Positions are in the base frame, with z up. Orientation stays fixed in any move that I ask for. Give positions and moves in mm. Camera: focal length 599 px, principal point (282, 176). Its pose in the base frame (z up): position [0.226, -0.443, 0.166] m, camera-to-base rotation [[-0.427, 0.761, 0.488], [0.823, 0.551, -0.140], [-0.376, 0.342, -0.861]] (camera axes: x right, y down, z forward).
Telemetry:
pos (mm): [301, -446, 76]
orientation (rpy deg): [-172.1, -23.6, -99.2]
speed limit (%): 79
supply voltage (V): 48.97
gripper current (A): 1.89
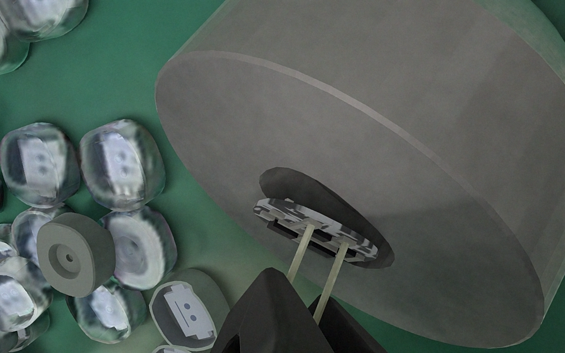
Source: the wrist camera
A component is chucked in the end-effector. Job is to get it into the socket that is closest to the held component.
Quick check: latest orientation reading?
[-172.1, -23.6, -99.2]
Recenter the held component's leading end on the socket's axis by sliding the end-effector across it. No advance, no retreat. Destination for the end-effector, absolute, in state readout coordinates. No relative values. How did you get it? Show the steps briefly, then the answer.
Now at [301, -446, 76]
Move by [1, 1, -1]
x: 301 + 1 = 302
y: -446 + 1 = -445
z: 76 - 1 = 75
Answer: [302, -445, 75]
